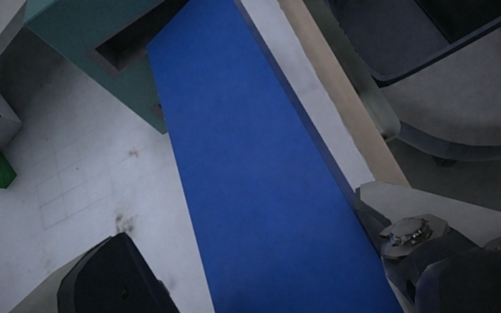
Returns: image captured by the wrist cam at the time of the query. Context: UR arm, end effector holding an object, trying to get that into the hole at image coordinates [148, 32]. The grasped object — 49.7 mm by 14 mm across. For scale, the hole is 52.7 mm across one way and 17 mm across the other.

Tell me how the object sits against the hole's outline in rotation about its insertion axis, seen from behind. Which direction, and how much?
Counterclockwise, 11.4 degrees
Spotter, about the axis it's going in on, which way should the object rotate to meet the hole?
Clockwise
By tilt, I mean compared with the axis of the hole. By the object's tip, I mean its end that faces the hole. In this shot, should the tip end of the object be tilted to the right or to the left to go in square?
It should be tilted to the right.
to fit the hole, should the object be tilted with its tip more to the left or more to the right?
right
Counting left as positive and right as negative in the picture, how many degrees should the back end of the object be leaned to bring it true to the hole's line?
3.0°
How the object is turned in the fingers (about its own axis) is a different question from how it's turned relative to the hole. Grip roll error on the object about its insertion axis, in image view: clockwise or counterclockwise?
counterclockwise
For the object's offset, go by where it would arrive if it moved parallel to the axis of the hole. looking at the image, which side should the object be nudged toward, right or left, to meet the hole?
left
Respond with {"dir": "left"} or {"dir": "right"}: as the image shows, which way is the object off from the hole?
{"dir": "right"}
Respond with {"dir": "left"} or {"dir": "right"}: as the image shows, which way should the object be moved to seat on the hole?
{"dir": "left"}
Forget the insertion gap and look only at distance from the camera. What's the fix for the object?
Move it away from the camera.
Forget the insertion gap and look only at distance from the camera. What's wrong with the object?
Too close to the camera.
